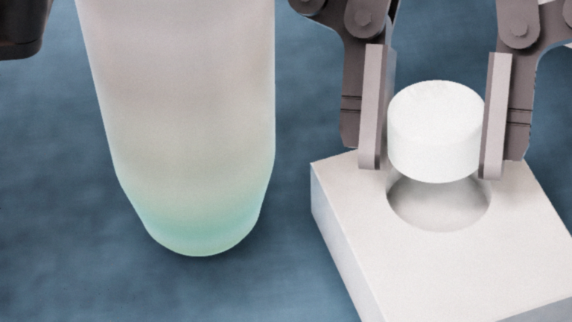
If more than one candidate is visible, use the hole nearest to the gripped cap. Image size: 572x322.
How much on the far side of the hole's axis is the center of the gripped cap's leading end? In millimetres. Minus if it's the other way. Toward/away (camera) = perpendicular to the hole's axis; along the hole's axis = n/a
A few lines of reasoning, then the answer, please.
Bottom at [436, 150], hole at [438, 189]
Gap along the axis ≈ 12.2 mm
Pushed straight in, it lands at [434, 174]
Its miss has a component of 14.6 px further from the camera
Scale that way ≈ 2.47 px/mm
Offset = 14.6 / 2.47 = 5.9 mm
Answer: 5.9
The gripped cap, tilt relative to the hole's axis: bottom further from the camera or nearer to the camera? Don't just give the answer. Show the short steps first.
Bottom at [436, 150]
10 mm back along its center line: [436, 125]
If it were straight, that would be at [438, 129]
The difference has a component of 3.6 px further from the camera
At about 2.48 px/mm, that's 3.6 / 2.48 = 1.5 mm
Its back end leans asin(1.5 / 10) = 9° that way, so its bottom points nearer to the camera
Answer: nearer
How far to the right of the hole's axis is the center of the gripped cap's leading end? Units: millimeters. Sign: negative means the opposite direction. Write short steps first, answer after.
Bottom at [436, 150], hole at [438, 189]
Gap along the axis ≈ 12.2 mm
Pushed straight in, it lands at [434, 174]
Its miss has a component of 5.6 px to the left
Scale that way ≈ 3.18 px/mm
Offset = 5.6 / 3.18 = 1.8 mm
Answer: -1.8
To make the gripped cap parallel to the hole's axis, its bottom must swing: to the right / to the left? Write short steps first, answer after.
Bottom at [436, 150]
10 mm back along its center line: [436, 125]
If it were straight, that would be at [438, 129]
The difference has a component of 2.2 px to the left
At about 3.29 px/mm, that's 2.2 / 3.29 = 0.7 mm
Its back end leans asin(0.7 / 10) = 4° that way, so its bottom points to the right
Answer: left
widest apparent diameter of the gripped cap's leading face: 99 px
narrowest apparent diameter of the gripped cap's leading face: 65 px
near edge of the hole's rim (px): [434, 232]
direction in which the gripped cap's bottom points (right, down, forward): [0.07, 0.74, 0.67]
